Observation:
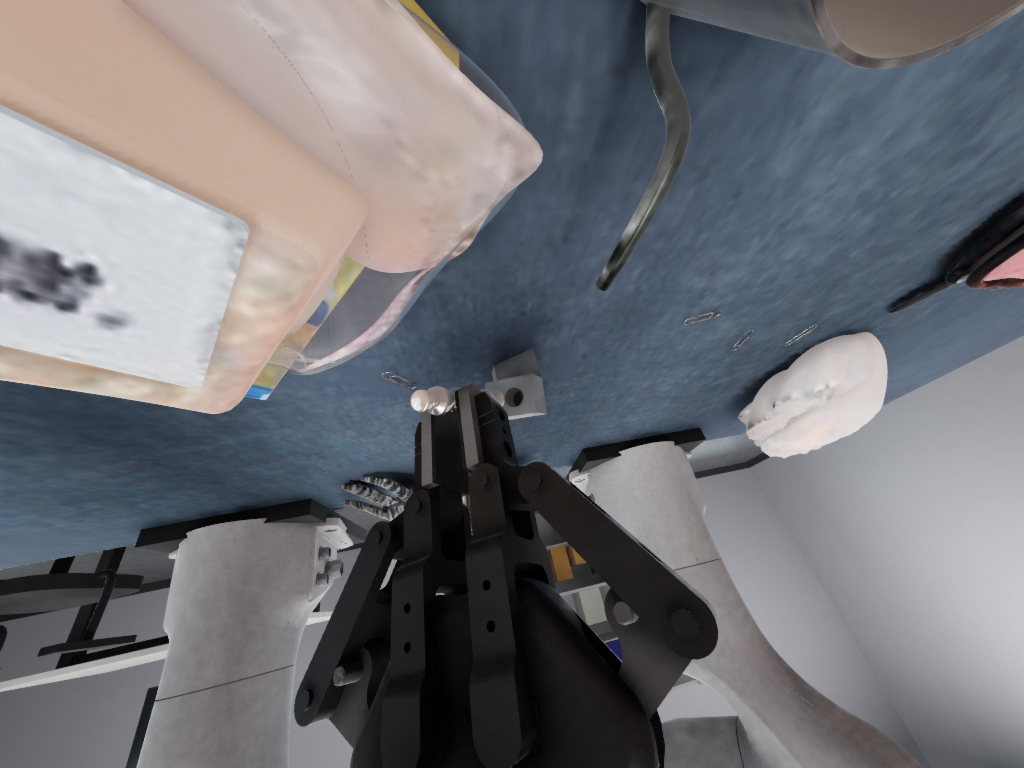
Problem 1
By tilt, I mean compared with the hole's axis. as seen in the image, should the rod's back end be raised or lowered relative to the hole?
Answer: it should be raised.
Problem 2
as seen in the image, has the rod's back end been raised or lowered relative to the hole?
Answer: it's been lowered.
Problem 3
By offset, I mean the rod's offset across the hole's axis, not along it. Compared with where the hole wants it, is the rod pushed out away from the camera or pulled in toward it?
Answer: Pushed out
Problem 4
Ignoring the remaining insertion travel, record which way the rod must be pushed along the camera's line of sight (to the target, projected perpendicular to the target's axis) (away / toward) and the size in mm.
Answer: Toward, 5.5 mm
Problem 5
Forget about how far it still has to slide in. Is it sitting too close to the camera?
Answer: No
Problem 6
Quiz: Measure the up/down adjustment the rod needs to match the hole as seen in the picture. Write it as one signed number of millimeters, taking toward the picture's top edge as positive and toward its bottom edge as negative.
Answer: +3.9 mm
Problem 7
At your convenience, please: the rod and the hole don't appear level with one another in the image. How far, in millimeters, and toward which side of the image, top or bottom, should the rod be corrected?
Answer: Toward the top, 3.9 mm
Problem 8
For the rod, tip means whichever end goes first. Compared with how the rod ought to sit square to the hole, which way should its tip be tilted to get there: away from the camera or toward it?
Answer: Toward it
